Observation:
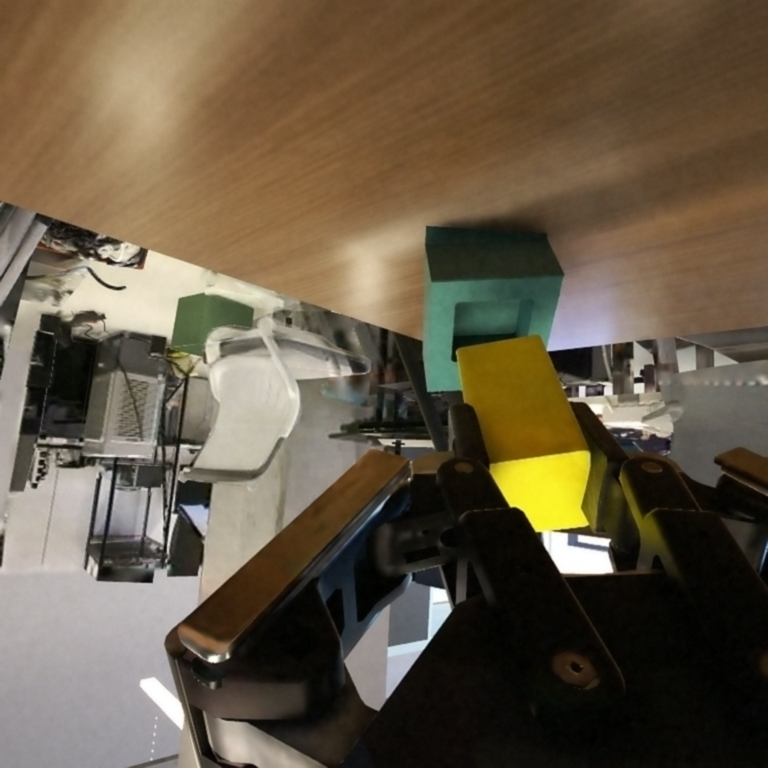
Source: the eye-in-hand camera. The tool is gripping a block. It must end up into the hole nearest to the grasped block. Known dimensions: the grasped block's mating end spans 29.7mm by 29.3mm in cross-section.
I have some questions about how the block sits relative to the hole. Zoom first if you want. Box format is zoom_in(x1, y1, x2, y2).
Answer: zoom_in(280, 200, 650, 570)
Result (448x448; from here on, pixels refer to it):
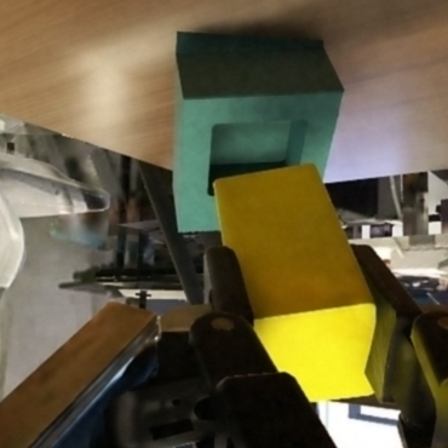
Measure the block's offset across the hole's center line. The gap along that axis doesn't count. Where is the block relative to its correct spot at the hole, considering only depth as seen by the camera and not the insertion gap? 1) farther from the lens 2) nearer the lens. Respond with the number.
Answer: 2
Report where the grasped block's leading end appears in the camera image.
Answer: [268, 212]
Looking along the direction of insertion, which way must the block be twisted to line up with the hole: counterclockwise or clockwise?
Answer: clockwise
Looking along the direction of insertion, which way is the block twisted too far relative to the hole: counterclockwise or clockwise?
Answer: counterclockwise
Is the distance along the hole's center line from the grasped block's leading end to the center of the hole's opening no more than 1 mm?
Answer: no
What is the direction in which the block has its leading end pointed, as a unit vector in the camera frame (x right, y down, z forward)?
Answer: [0.02, -0.57, 0.82]
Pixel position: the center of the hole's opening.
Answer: [255, 159]
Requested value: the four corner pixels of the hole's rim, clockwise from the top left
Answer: [212, 124], [308, 119], [294, 192], [206, 196]
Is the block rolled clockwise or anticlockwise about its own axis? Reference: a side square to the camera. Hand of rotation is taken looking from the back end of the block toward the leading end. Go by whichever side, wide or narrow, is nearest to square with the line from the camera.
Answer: clockwise
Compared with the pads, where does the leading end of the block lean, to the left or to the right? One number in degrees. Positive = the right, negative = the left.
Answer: -1
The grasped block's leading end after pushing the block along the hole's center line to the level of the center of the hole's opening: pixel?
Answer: [251, 149]
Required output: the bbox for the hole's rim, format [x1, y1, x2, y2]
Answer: [206, 119, 308, 196]
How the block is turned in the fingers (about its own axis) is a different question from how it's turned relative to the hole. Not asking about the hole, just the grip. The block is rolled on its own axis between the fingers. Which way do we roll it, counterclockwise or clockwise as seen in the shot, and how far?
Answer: Clockwise, 11°
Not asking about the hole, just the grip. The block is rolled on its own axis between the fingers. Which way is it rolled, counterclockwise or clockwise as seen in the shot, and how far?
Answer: Counterclockwise, 11°
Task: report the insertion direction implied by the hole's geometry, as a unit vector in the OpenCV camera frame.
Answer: [-0.03, -0.70, 0.71]
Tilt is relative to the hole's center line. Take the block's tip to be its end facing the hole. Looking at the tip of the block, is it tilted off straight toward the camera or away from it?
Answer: Away
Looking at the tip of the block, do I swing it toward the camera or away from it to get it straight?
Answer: Toward
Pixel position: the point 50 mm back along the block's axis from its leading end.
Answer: [301, 331]
